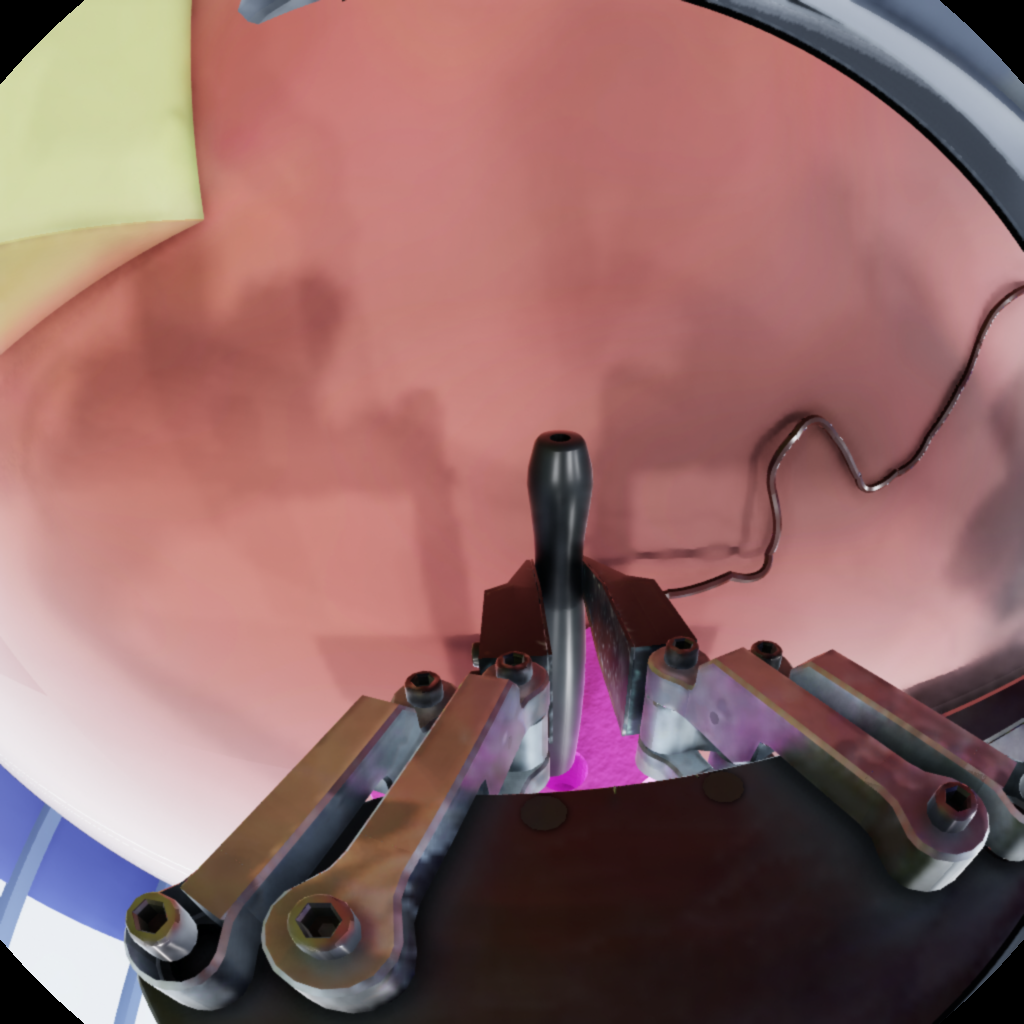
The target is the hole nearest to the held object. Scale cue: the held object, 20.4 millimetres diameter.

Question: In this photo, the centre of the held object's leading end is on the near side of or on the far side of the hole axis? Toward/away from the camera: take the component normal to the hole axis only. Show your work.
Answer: Leading end at (551, 757), hole at (562, 769)
Gap along the axis ≈ 3.5 mm
Pushed straight in, it lands at (551, 761)
Its miss has a component of 7.5 px to the far side
Scale that way ≈ 1.97 px/mm
Offset = 7.5 / 1.97 = 3.8 mm
Answer: Far side
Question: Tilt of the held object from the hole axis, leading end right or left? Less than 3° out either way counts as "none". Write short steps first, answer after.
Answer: Leading end at (551, 757)
50 mm back along its center line: (554, 692)
If it were straight, that would be at (553, 692)
The difference has a component of 1.2 px right
At about 2.87 px/mm, that's 1.2 / 2.87 = 0.4 mm
Its rear end leans asin(0.4 / 50) = 0° that way
Answer: none
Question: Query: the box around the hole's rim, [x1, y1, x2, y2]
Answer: [537, 748, 588, 791]
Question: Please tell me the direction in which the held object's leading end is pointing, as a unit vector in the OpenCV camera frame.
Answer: [0.05, 0.85, 0.52]
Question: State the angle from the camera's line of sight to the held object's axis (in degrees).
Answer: 28°
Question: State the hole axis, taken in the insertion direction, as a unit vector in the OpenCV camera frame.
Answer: [0.05, 0.85, 0.52]
